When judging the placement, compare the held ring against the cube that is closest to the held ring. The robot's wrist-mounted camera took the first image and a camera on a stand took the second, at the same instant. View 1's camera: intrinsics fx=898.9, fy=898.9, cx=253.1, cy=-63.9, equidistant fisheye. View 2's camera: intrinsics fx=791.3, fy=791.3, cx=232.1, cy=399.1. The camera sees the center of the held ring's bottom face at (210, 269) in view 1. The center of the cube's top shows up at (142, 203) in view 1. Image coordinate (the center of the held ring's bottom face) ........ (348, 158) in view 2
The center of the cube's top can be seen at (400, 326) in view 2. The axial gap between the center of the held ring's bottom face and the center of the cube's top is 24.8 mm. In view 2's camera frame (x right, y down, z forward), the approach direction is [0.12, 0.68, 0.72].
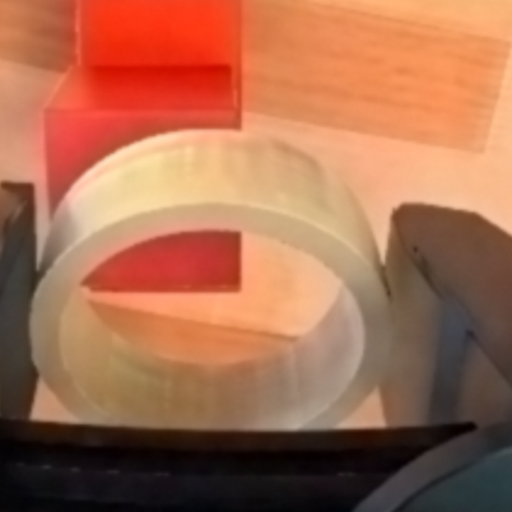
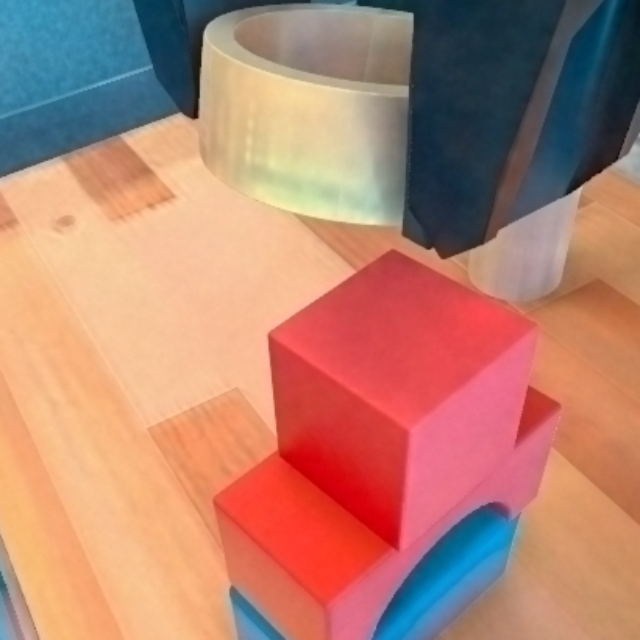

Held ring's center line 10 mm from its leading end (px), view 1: (211, 321)
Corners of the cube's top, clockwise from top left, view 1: (39, 109), (239, 108), (241, 289), (52, 289)
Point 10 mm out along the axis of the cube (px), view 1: (138, 228)
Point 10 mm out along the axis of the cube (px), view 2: (402, 274)
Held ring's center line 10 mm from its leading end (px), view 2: (361, 82)
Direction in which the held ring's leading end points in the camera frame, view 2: [-0.07, 0.78, 0.62]
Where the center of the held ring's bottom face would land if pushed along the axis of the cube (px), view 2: (351, 299)
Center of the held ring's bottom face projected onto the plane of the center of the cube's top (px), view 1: (208, 200)

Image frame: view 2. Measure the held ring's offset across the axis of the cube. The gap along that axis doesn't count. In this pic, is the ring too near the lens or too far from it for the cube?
Too far

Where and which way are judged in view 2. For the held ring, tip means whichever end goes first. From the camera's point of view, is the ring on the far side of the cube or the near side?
The far side

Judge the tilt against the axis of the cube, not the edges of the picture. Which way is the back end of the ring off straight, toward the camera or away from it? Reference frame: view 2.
Away from the camera, by 10°.

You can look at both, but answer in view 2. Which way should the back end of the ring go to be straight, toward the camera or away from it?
Toward the camera, by 10°.

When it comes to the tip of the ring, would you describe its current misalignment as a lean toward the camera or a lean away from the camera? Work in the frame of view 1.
Toward
